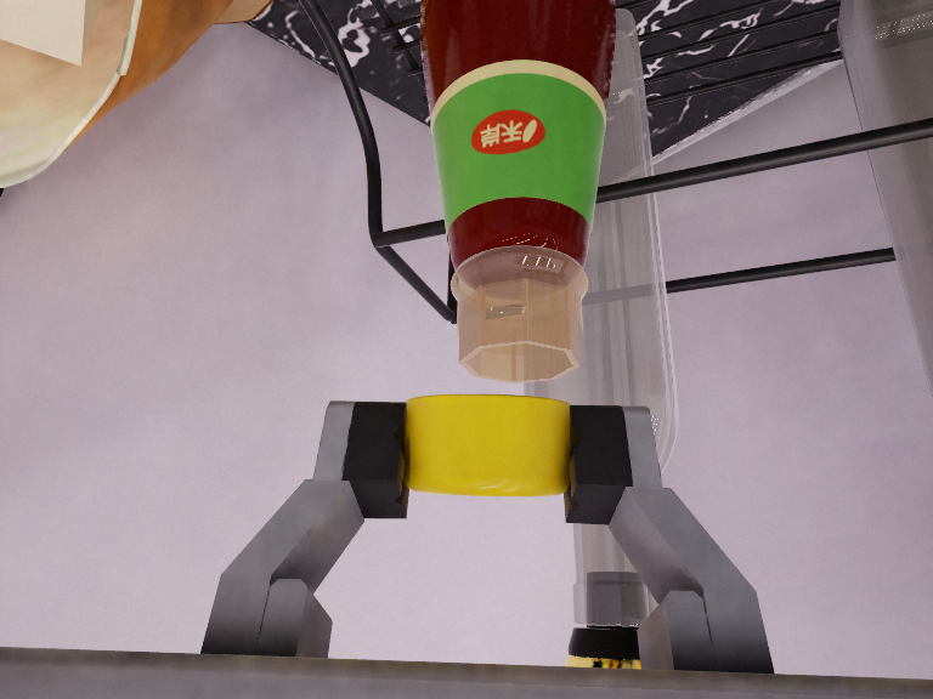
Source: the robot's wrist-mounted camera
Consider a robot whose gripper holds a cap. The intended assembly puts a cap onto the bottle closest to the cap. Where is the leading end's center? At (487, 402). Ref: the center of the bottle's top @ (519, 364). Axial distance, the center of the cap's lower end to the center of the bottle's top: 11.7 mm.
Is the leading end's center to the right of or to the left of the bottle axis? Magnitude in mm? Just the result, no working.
left, 6.3 mm
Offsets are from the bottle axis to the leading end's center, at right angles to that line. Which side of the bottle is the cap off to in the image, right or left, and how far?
Left, 6.3 mm
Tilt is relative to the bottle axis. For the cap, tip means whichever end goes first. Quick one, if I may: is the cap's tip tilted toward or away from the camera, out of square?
Toward
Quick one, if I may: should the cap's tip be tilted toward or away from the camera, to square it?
Away
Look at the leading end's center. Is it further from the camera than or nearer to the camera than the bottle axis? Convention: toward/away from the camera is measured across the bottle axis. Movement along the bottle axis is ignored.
nearer
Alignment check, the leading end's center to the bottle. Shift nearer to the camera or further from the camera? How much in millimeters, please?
further, 10.1 mm
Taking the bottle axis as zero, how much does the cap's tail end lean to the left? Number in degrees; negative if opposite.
+1
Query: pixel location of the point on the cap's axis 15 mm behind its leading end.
(486, 482)
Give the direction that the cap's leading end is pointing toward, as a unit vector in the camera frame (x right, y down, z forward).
[0.02, -0.98, 0.18]
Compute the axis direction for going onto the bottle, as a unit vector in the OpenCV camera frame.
[0.02, -0.93, 0.38]
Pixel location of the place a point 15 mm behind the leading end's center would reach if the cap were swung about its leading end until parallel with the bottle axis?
(487, 481)
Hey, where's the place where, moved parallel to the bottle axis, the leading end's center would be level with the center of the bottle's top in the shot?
(488, 345)
